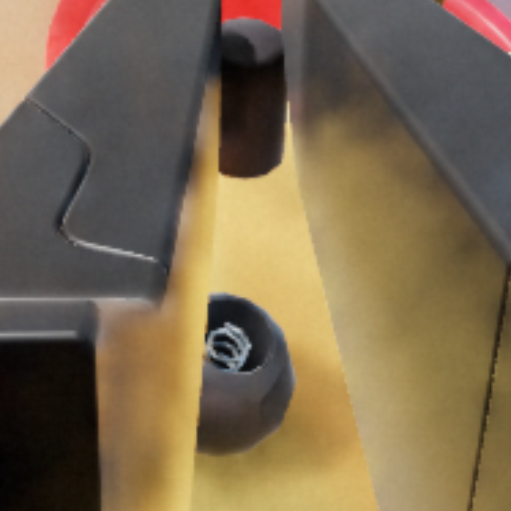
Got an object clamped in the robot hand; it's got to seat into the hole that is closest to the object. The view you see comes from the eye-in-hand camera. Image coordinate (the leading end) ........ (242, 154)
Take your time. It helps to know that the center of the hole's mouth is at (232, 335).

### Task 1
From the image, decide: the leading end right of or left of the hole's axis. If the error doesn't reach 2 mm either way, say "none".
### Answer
Left
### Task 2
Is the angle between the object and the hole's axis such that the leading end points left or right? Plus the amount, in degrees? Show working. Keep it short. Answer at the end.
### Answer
Leading end at (242, 154)
10 mm back along its center line: (245, 64)
If it were straight, that would be at (269, 76)
The difference has a component of 27.1 px left
At about 11.47 px/mm, that's 27.1 / 11.47 = 2.4 mm
Its top leans asin(2.4 / 10) = 14° that way, so its leading end points right
Answer: Right, 14°
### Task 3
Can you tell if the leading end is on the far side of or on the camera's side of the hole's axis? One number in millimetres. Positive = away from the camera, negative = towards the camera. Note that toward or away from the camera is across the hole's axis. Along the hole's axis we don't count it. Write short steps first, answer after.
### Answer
Leading end at (242, 154), hole at (232, 335)
Gap along the axis ≈ 35.7 mm
Pushed straight in, it lands at (163, 378)
Its miss has a component of 67.2 px towards the camera
Scale that way ≈ 7.61 px/mm
Offset = 67.2 / 7.61 = 8.8 mm
Answer: -8.8
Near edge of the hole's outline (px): (221, 367)
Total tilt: 14°
